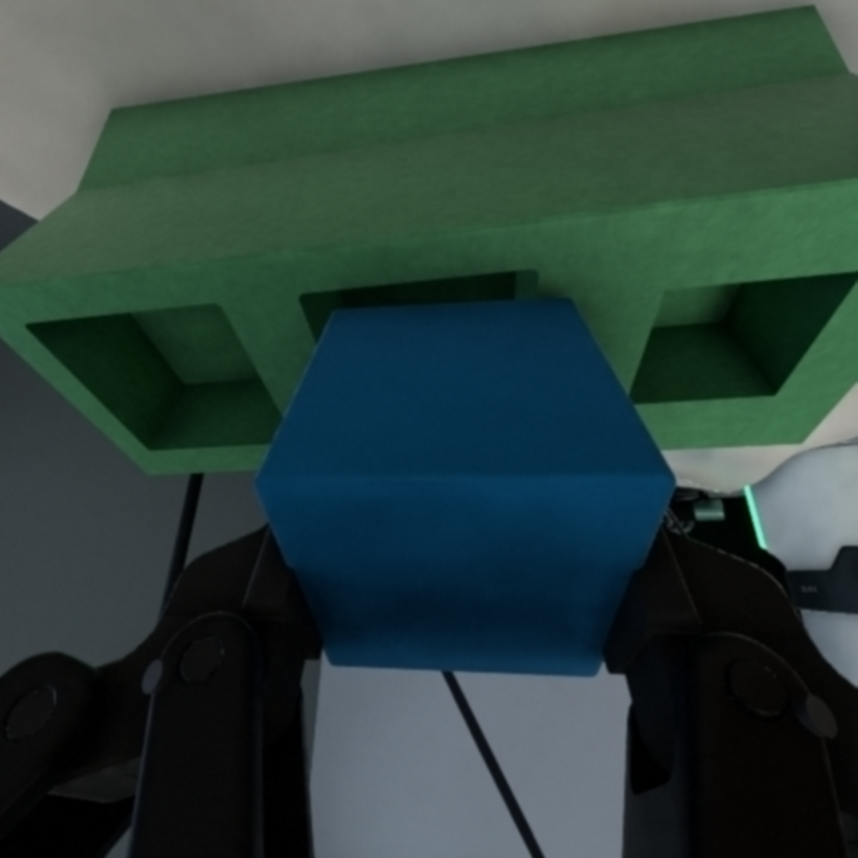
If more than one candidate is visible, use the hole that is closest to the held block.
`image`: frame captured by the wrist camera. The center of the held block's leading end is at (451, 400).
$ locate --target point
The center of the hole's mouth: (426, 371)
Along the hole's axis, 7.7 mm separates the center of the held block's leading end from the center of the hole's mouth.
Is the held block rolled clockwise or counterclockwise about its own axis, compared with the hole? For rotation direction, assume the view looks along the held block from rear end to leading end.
clockwise

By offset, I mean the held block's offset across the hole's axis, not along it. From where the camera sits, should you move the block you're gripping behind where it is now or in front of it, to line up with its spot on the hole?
In front

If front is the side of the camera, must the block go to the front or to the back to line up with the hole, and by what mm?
To the front, 2 mm.

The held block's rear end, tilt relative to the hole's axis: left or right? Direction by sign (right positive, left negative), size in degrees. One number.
-1

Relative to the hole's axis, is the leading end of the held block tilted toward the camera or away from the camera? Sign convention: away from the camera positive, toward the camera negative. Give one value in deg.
12

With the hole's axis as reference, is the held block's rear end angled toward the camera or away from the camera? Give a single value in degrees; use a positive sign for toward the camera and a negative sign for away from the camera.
12

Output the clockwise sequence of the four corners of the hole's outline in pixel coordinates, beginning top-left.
(296, 294), (539, 267), (524, 429), (353, 439)

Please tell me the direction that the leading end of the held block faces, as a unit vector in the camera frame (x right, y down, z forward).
[0.07, -0.60, 0.80]

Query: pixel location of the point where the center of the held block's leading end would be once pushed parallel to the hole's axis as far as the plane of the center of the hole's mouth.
(450, 377)
